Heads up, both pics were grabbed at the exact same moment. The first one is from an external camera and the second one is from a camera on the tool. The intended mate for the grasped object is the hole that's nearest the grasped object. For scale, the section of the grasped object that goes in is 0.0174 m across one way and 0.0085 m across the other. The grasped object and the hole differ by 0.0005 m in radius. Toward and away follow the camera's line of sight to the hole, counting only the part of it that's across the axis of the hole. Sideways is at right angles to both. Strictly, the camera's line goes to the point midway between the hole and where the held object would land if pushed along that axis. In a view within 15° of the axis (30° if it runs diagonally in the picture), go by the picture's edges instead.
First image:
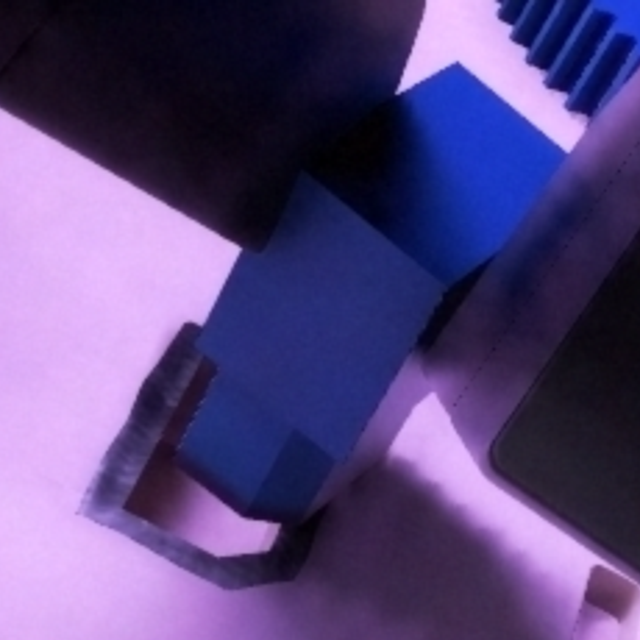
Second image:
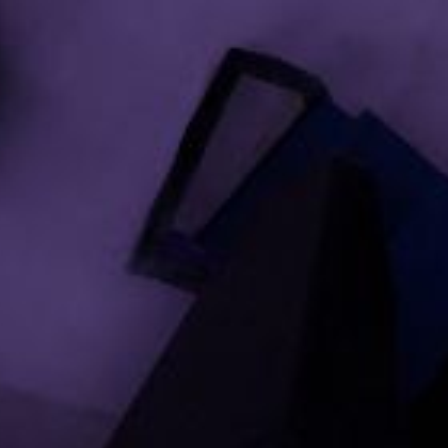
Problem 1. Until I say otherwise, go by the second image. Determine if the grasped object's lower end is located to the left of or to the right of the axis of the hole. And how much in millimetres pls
right, 2.4 mm

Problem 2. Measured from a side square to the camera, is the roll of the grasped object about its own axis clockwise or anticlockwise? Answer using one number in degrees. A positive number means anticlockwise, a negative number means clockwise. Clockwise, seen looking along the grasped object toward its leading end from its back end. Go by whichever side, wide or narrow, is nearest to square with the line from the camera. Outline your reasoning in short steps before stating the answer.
Across its leading end, its midline runs from (225, 265) to (351, 116)
Square to the camera, that would run from (217, 258) to (358, 123)
So it's rolled about 7° anticlockwise
So: 7

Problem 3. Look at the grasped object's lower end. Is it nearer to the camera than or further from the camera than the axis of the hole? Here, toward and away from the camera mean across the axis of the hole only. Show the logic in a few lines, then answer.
The second image: leading end at (288, 190), hole at (242, 180)
The first image: leading end at (294, 448), hole at (231, 459)
Let g be the gap along the axis, d the offset away from the second image's camera, and s the offset to the right in the second image
s ≈ 2.4 mm
In the second image it looks 3.4 mm out along the axis: 0.52 g + 0.86 d - 0.01 s = 3.4
In the first image it looks 2.8 mm out along the axis: 0.75 g - 0.27 d + 0.6 s = 2.8
Solving: g = 2.7 mm, d = 2.4 mm
So: further

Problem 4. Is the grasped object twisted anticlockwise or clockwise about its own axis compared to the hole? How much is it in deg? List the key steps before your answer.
Across its leading end, its midline runs from (225, 265) to (351, 116)
Matched to the hole, that would run from (247, 276) to (329, 103)
So it's rolled about 17° clockwise
So: clockwise, 17°

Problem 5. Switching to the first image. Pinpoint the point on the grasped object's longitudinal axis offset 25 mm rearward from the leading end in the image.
(450, 172)

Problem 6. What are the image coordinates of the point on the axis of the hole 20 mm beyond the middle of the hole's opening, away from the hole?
(349, 248)

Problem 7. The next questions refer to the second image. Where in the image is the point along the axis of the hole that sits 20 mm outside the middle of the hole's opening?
(327, 277)

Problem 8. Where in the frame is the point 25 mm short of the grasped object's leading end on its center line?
(404, 315)

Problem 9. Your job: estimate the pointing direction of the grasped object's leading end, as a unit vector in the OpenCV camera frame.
[-0.34, -0.28, 0.90]

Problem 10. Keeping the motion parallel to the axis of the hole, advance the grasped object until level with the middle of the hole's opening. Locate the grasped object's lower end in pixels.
(277, 179)

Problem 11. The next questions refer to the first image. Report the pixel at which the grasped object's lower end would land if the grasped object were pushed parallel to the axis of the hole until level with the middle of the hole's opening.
(279, 473)
